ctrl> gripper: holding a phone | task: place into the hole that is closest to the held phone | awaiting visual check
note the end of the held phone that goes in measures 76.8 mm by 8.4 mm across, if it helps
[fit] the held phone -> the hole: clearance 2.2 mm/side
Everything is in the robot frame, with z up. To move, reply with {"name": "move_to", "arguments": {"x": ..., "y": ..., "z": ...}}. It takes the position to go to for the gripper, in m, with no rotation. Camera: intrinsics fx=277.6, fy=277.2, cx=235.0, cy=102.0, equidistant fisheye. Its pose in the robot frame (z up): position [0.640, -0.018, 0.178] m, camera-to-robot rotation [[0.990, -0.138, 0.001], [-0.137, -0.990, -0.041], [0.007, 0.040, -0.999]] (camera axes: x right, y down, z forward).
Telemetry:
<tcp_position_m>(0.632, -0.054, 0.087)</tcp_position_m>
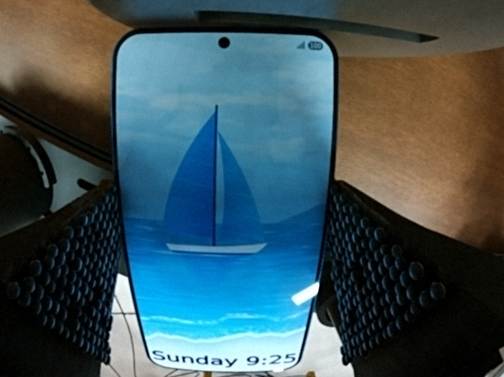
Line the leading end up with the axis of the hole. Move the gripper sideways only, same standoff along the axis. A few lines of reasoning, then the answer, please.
Now at (0.632, -0.054, 0.087)
Move by (0.031, -0.006, 0.010)
x: 0.632 + 0.031 = 0.663
y: -0.054 - 0.006 = -0.060
z: 0.087 + 0.010 = 0.097
Final answer: {"name": "move_to", "arguments": {"x": 0.663, "y": -0.060, "z": 0.097}}
